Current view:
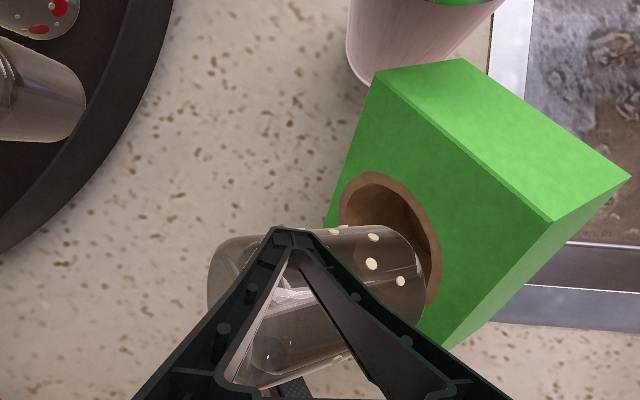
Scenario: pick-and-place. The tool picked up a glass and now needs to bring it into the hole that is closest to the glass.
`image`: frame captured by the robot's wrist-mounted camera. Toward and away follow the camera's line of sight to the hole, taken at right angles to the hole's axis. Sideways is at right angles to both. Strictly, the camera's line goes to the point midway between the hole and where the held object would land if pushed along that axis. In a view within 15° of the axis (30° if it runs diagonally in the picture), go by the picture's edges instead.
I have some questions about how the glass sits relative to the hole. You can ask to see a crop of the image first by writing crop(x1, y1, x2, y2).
crop(260, 90, 560, 390)
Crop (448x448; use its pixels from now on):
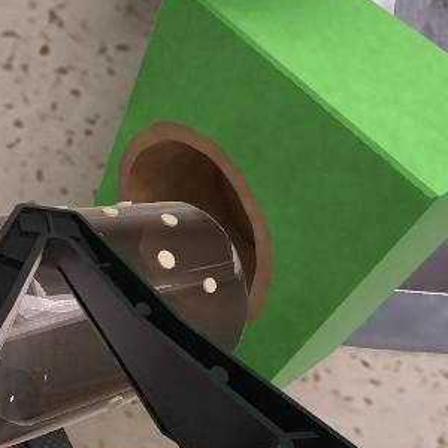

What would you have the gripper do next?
Tilt the glass's rear end 11 deg down in the image and 5 deg away from the camera, pivoting on its leading end. Move the glass 14 mm up in the image and 4 mm away from the camera. Then slide it straight in.
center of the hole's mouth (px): (184, 228)
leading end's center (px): (186, 284)
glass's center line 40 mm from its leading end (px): (51, 313)
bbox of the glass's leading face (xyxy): [135, 202, 250, 369]
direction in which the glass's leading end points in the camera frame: [0.83, -0.06, 0.55]
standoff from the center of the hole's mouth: 10 mm
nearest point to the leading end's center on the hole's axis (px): (155, 240)
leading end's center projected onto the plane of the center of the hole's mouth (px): (215, 269)
